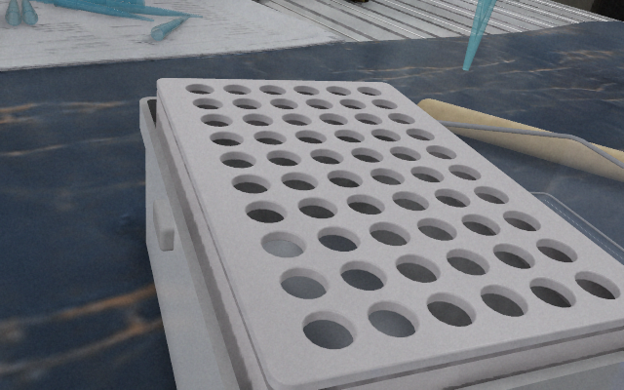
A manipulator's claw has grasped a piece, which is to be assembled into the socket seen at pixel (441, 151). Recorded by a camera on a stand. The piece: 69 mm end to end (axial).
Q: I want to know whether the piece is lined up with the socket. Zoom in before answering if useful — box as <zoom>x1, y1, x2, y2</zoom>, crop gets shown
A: <zoom>320, 10, 540, 230</zoom>
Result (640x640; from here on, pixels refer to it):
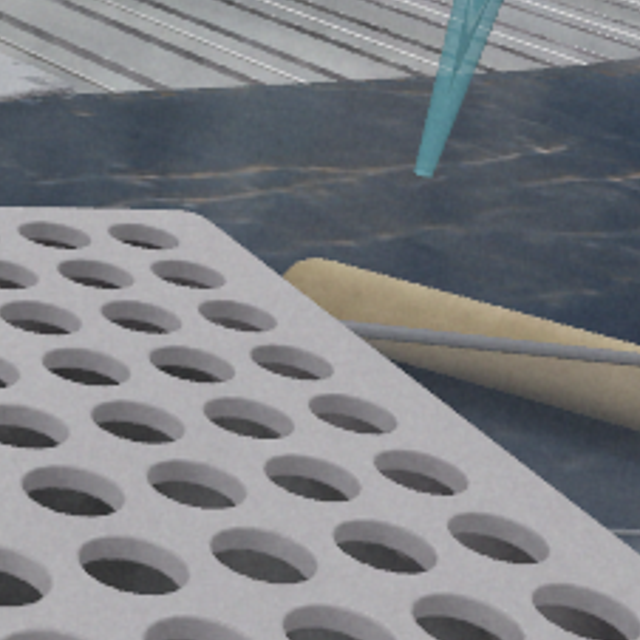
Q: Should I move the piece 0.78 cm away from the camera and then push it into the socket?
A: No. That move goes the wrong way. Shift the piece 0.78 cm towards the camera. Then guide it straight in.
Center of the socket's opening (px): [352, 412]
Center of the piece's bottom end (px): [423, 173]
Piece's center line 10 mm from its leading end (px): [459, 57]
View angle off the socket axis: 67°
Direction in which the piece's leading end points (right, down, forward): [-0.15, 0.84, 0.52]
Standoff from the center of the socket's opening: 1.96 cm
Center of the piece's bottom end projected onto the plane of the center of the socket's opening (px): [362, 381]
